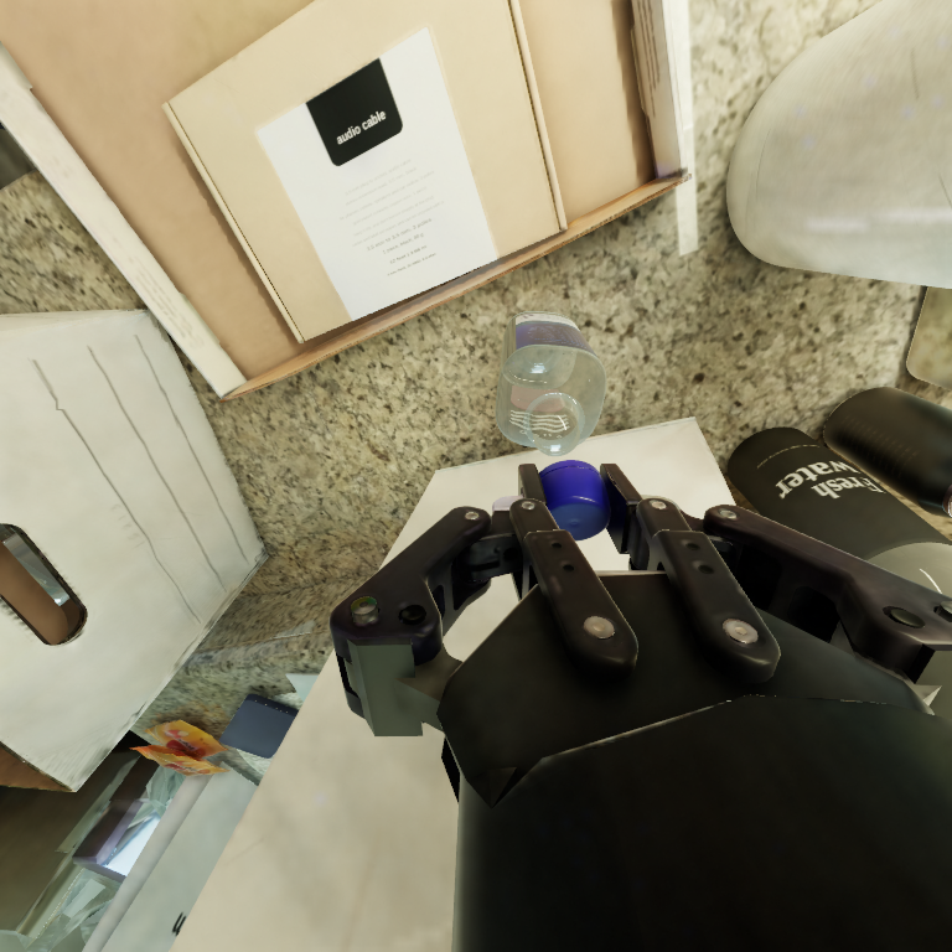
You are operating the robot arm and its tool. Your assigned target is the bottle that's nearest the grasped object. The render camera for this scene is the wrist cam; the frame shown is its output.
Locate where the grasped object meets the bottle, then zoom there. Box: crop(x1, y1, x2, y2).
crop(460, 360, 660, 560)
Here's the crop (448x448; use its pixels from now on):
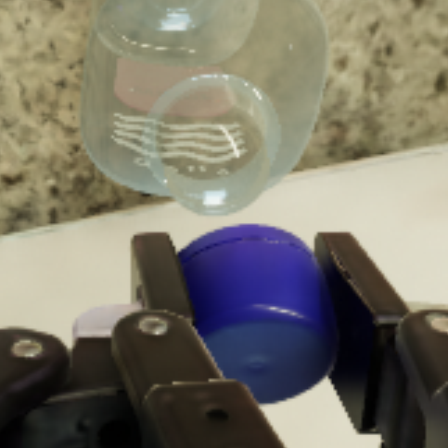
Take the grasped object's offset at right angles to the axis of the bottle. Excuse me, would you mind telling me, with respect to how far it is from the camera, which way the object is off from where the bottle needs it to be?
Too far from the camera
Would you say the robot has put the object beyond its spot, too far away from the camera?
Yes
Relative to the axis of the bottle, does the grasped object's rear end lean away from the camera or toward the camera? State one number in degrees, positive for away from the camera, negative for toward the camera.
14.5
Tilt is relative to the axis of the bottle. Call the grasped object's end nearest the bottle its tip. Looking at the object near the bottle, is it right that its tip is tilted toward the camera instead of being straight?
Yes
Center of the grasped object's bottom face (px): (239, 274)
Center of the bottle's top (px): (217, 172)
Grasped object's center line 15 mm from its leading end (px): (250, 335)
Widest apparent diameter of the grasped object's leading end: 153 px
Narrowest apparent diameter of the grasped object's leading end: 99 px
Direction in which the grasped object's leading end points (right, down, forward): [0.02, -0.72, 0.69]
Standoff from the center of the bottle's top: 37.1 mm
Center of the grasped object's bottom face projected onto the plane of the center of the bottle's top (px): (220, 186)
